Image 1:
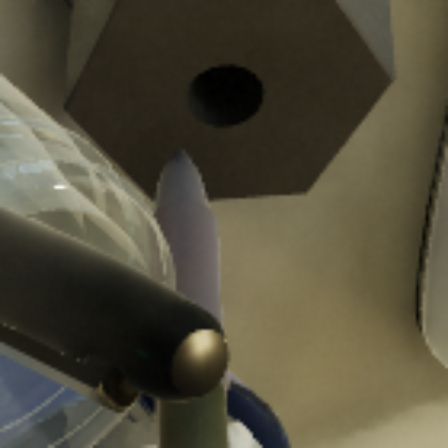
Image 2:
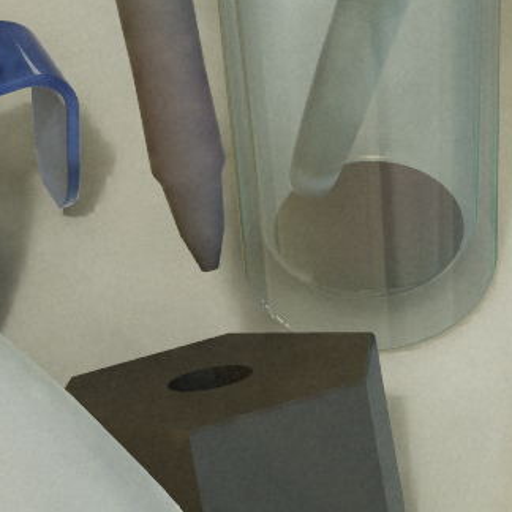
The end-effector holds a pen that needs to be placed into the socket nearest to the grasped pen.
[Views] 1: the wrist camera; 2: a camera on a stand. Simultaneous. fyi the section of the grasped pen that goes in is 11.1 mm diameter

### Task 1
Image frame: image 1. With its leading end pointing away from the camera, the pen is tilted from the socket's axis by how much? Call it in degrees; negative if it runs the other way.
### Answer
-1
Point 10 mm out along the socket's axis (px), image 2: (197, 312)
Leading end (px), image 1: (178, 154)
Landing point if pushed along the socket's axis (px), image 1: (180, 91)
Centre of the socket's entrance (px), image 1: (224, 96)
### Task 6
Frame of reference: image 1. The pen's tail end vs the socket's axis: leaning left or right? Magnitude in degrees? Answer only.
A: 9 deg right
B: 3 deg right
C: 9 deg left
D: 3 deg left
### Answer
B
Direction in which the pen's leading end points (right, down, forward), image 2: [0.20, 0.94, 0.27]
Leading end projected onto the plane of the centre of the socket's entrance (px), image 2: (227, 363)
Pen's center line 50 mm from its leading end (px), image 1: (191, 407)
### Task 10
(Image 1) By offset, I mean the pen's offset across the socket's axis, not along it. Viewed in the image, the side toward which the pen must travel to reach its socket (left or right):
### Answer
Right
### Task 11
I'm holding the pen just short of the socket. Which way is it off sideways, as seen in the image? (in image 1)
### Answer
Left.
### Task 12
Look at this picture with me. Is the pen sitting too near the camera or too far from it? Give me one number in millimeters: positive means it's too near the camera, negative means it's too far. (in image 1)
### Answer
+1.3 mm
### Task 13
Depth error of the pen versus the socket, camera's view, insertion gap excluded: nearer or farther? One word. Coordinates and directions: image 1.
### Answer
nearer
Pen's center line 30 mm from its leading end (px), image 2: (168, 72)
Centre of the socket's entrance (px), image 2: (210, 378)
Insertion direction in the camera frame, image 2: [0.18, 0.96, 0.21]
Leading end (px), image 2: (210, 268)
